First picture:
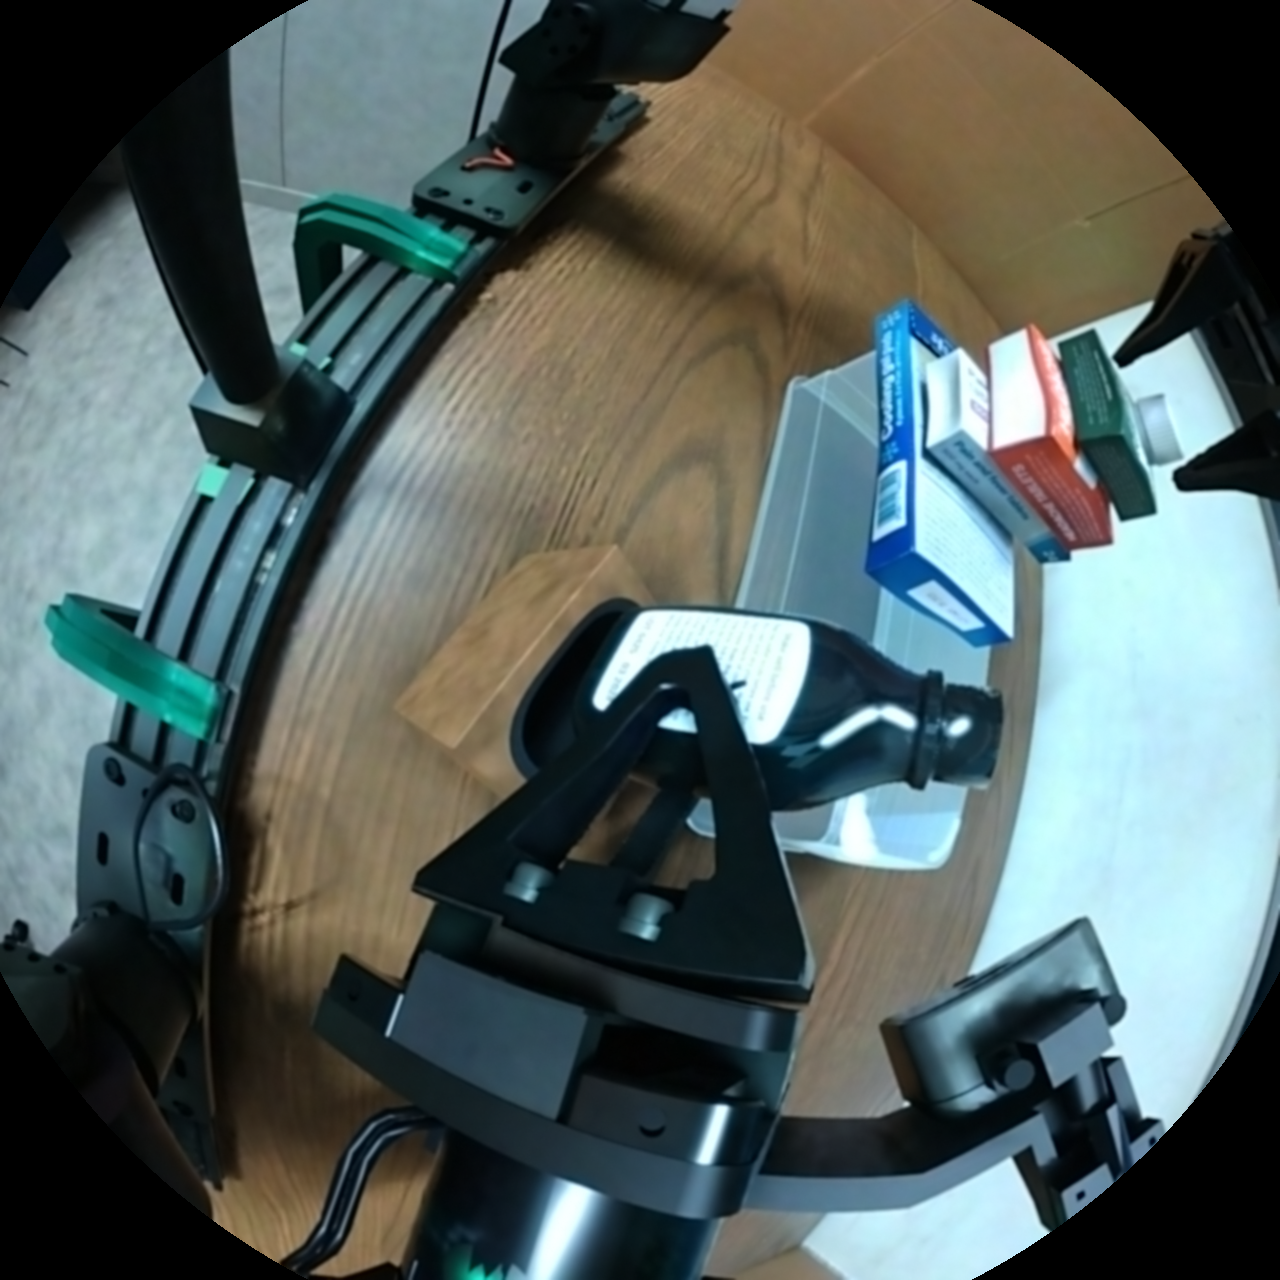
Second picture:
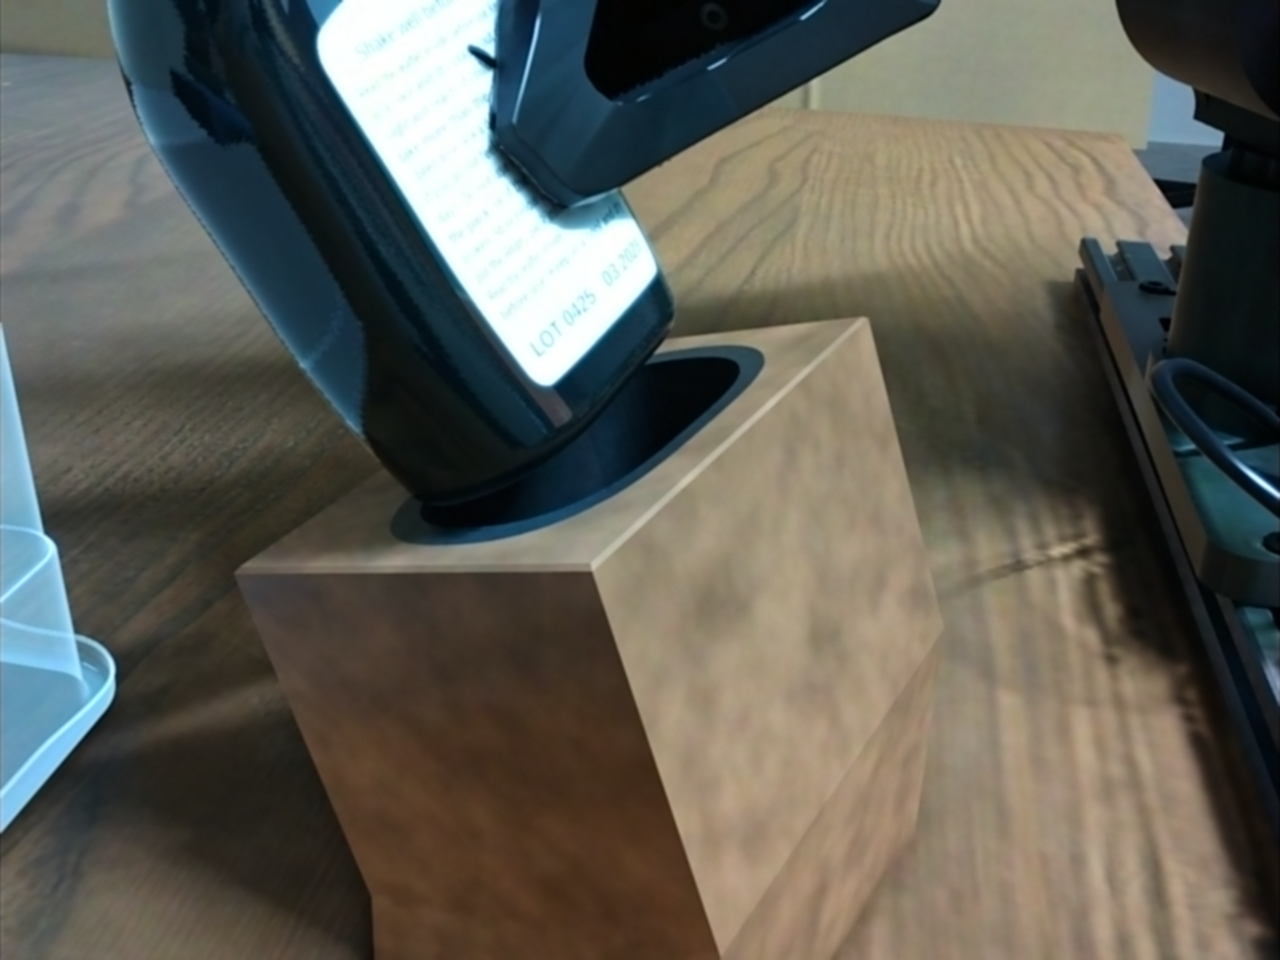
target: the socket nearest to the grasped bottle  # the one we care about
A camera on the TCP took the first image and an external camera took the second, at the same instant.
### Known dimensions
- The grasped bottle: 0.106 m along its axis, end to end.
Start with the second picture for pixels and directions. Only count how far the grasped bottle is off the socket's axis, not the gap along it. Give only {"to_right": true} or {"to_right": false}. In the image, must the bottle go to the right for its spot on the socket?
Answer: {"to_right": true}
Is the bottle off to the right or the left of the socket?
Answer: It's off to the left.
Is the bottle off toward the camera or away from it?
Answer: toward
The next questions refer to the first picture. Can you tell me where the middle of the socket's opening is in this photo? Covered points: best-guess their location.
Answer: (593, 694)
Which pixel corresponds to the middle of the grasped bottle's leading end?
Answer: (614, 681)
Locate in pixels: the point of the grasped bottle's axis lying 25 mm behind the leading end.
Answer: (688, 694)
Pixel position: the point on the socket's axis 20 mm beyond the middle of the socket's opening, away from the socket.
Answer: (638, 705)
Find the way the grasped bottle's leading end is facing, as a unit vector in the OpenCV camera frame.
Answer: [-0.85, -0.10, 0.51]
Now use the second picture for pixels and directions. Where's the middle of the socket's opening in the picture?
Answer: (586, 434)
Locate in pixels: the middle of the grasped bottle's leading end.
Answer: (558, 409)
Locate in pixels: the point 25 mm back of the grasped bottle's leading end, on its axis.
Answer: (457, 255)
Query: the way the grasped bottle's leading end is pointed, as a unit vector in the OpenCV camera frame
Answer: [0.52, 0.80, 0.32]
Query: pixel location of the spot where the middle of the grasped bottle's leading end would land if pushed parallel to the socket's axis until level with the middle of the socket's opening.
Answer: (572, 450)
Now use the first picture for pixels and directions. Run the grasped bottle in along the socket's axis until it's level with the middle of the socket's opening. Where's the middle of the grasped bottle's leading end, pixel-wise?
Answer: (601, 678)
